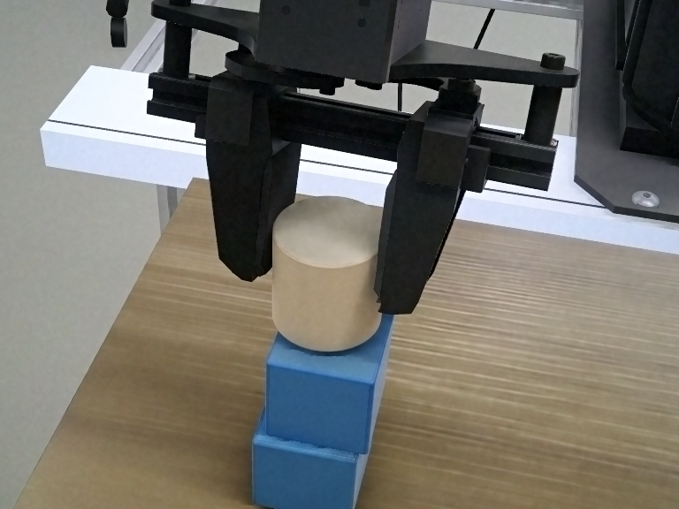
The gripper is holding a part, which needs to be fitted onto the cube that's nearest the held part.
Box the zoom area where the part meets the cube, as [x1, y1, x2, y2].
[170, 200, 450, 480]
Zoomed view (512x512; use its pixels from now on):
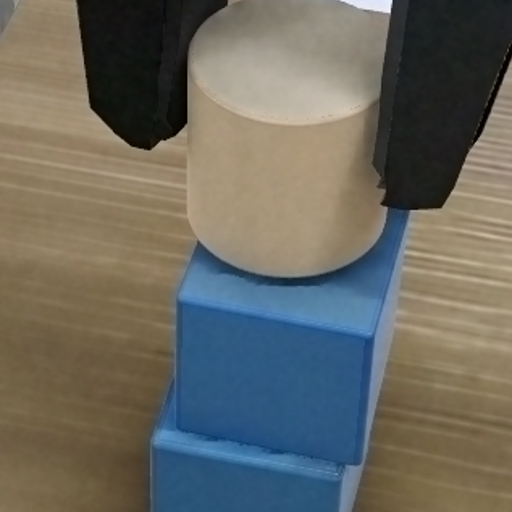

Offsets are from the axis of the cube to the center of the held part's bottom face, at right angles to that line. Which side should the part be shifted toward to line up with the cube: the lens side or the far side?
the lens side

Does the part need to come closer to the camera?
Yes.

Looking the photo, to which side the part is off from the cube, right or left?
Left

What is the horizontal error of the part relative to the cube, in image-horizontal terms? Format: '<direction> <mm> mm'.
left 1.7 mm

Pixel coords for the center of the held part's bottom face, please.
(287, 209)

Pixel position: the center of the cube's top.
(296, 249)

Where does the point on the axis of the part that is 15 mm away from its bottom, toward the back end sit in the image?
(289, 131)

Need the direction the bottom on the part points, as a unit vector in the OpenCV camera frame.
[-0.03, 0.77, 0.64]

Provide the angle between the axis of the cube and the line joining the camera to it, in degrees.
46

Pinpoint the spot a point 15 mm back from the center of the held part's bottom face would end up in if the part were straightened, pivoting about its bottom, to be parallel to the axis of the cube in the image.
(290, 131)

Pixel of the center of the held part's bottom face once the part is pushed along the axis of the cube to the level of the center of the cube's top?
(286, 214)

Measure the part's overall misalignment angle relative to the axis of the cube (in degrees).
1
